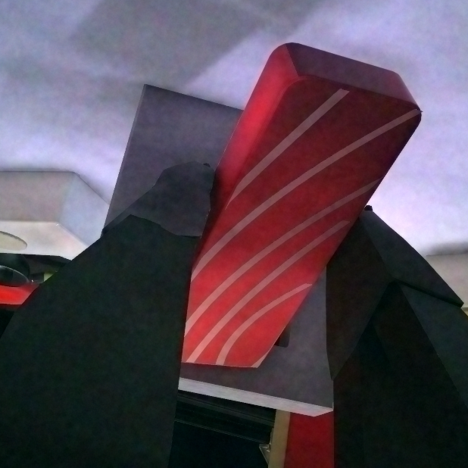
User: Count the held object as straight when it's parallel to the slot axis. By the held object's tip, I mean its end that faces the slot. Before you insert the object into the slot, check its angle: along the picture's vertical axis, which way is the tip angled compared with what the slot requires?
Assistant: Down
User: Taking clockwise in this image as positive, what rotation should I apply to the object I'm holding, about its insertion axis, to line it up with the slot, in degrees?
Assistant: +12°
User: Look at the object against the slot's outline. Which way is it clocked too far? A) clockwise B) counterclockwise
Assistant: B
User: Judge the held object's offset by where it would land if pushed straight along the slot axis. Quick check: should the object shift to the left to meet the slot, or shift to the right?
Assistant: It should shift to the right.
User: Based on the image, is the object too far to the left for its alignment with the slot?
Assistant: Yes
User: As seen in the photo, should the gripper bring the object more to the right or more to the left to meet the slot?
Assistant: It should bring it more to the right.
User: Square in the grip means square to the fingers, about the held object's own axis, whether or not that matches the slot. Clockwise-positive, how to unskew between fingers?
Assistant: +11°
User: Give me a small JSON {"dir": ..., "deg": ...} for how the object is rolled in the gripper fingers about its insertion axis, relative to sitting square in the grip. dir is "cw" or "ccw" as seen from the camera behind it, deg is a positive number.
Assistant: {"dir": "ccw", "deg": 11}
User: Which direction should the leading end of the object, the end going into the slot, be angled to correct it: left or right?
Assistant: right
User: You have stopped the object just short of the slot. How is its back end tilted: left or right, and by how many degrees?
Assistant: Right, 11°
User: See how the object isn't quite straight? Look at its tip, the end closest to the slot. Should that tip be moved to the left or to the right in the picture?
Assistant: Right
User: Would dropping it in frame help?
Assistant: No
